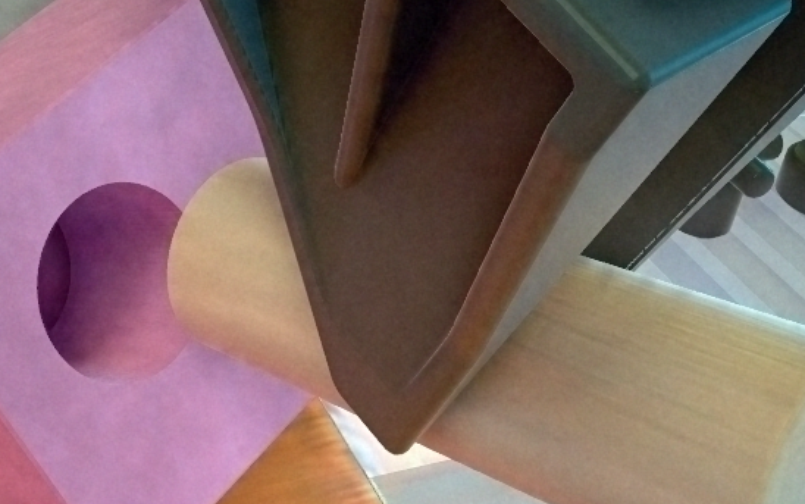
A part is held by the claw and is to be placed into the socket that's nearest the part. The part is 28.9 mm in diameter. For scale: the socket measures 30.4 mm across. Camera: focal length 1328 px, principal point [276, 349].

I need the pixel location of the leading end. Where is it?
[239, 252]
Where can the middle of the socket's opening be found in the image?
[125, 284]
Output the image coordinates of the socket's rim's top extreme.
[131, 182]
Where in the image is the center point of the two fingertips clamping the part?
[443, 365]
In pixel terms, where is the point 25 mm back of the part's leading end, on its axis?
[365, 301]
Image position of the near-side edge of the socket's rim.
[37, 279]
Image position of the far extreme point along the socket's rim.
[204, 288]
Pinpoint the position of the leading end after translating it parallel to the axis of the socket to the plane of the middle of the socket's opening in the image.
[182, 249]
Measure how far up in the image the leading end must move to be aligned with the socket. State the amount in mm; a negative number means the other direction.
-5.8
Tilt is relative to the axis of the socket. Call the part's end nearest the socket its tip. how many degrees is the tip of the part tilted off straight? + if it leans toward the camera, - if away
+6°
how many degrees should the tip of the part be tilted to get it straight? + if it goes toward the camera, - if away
-6°
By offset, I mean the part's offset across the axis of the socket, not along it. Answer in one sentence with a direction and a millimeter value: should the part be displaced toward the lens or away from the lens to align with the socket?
It should be displaced 10.3 mm toward the lens.
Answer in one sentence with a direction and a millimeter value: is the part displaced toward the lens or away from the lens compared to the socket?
It is displaced 10.3 mm away from the lens.
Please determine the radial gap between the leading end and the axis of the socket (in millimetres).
11.8
